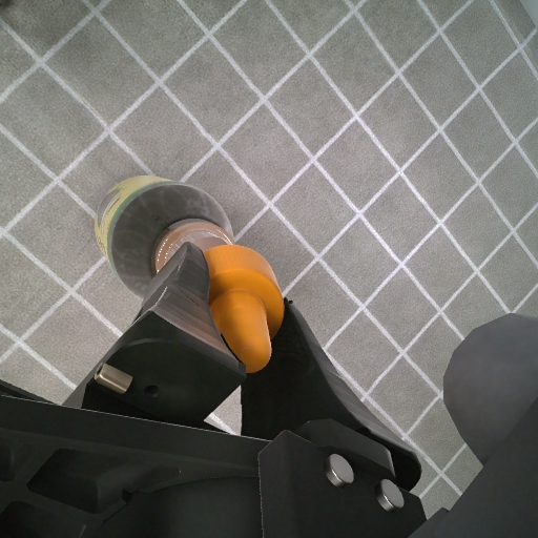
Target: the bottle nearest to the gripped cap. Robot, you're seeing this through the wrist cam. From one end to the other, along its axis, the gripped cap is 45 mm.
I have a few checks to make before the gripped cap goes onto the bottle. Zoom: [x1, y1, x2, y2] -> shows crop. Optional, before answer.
[100, 190, 340, 430]
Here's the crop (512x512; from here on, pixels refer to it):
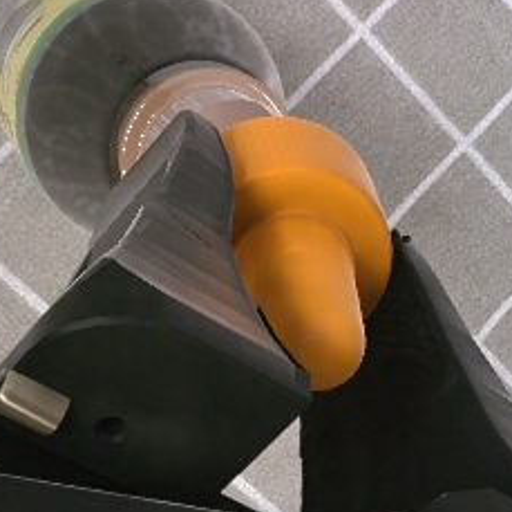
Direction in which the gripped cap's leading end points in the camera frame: [-0.21, -0.38, 0.90]
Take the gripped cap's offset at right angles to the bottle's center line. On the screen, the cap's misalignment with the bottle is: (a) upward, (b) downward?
(b) downward
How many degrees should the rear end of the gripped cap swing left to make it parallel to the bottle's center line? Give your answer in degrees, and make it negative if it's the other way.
-7.0
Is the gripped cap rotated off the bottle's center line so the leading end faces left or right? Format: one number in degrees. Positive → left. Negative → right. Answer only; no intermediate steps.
-7.0
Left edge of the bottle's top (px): (139, 166)
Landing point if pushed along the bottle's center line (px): (221, 175)
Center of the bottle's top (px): (215, 161)
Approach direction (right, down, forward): [-0.33, -0.18, 0.93]
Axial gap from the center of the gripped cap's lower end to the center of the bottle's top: 31.4 mm
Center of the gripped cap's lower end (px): (271, 212)
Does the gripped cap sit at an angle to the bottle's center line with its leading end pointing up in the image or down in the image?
Up
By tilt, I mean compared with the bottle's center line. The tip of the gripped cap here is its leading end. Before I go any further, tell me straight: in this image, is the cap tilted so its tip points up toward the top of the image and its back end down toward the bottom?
Yes
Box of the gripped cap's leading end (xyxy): [166, 114, 373, 305]
